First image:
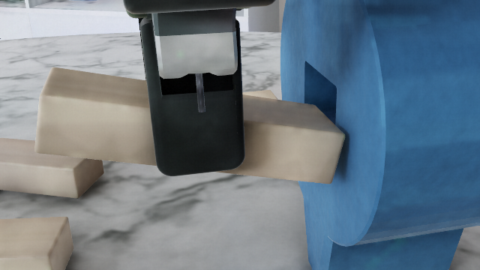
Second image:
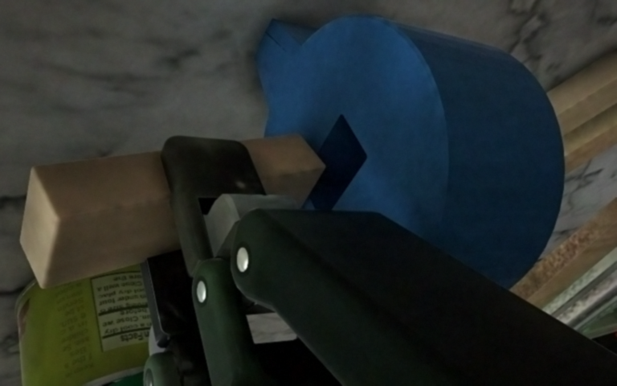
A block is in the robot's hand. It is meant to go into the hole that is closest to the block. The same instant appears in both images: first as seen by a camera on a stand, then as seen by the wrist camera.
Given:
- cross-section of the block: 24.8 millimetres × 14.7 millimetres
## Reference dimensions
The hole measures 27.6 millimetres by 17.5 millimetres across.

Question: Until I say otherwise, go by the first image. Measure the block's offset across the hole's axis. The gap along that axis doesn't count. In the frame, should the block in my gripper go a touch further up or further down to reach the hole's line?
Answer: up

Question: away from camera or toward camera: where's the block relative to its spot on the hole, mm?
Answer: toward camera, 8.2 mm

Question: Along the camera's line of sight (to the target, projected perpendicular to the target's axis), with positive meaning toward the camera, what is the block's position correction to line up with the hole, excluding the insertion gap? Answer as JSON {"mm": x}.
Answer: {"mm": -8.2}

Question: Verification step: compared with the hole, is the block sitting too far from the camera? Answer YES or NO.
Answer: NO

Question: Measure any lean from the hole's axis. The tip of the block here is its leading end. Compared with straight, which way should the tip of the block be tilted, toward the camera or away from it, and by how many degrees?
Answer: Toward the camera, 5.2°

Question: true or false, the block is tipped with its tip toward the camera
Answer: false

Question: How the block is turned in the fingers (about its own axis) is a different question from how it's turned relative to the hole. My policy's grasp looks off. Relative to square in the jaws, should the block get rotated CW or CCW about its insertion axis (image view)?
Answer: CW

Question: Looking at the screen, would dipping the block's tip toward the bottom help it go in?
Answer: No
